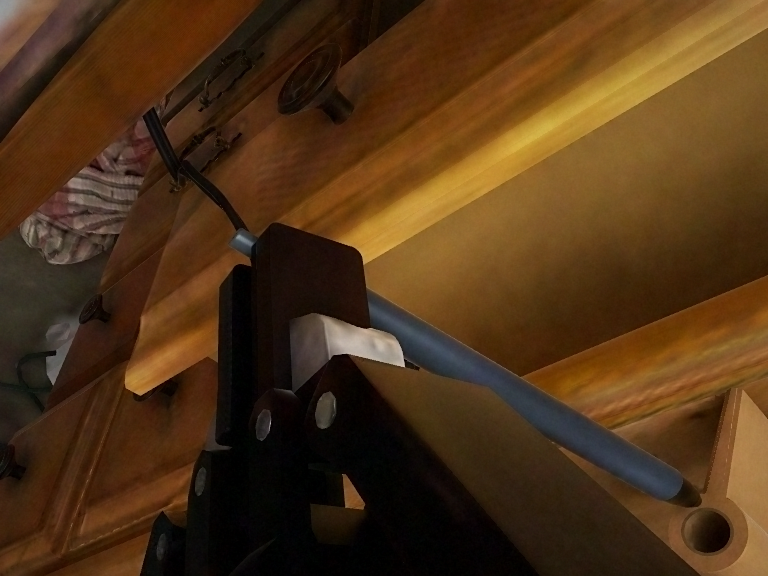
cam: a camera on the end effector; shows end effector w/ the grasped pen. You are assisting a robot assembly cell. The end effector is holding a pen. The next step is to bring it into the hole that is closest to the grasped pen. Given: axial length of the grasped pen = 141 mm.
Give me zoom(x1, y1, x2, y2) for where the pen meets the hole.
zoom(608, 410, 768, 570)
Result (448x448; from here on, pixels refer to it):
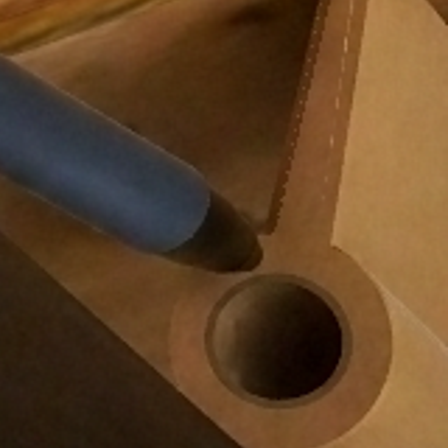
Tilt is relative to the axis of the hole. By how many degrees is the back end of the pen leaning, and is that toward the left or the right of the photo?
13.5°, toward the left.
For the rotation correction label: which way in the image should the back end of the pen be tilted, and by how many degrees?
Right, 13.5°
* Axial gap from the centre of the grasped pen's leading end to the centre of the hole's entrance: 3.1 mm
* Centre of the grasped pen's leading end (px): [250, 257]
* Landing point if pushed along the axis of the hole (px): [264, 269]
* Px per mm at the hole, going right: 10.7
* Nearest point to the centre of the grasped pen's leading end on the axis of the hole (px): [262, 328]
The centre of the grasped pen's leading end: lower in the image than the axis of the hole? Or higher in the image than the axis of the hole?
Higher
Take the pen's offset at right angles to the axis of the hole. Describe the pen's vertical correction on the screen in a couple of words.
Move it down
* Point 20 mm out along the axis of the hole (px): [183, 260]
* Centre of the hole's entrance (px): [276, 339]
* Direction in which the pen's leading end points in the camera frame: [0.81, 0.48, 0.34]
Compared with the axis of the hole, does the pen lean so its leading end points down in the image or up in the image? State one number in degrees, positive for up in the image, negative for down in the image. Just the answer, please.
-5.9
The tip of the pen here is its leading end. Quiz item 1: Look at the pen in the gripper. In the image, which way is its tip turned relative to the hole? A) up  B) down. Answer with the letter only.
B
